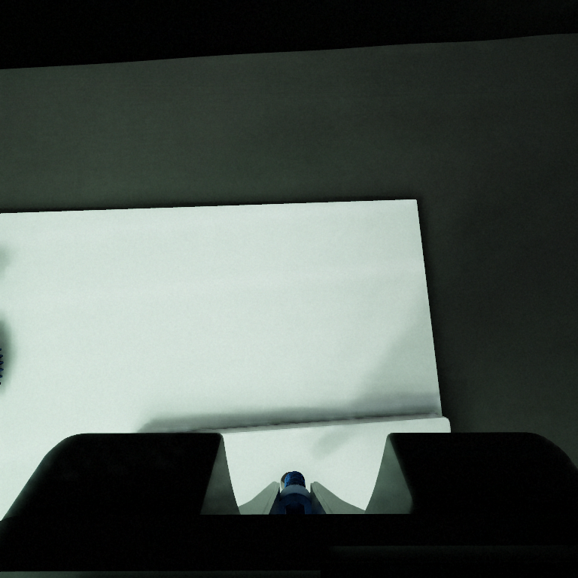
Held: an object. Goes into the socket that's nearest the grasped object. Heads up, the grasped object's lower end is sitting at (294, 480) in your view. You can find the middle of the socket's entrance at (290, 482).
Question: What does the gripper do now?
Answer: Swing the object's back end 5° right and 5° toward the top of the picture, pivoting on its leading end. Move the object 0.5 mm left and 4.7 mm toward the bottom of the picture. Then guide it straight in.
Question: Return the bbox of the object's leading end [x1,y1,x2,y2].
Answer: [284, 470, 305, 491]
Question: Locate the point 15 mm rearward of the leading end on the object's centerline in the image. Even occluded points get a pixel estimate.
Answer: (294, 496)
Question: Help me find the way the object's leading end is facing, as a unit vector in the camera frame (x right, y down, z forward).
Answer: [0.02, 0.09, 1.00]
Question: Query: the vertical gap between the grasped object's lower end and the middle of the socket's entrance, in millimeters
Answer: 15.6
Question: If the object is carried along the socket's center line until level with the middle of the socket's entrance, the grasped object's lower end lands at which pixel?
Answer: (292, 471)
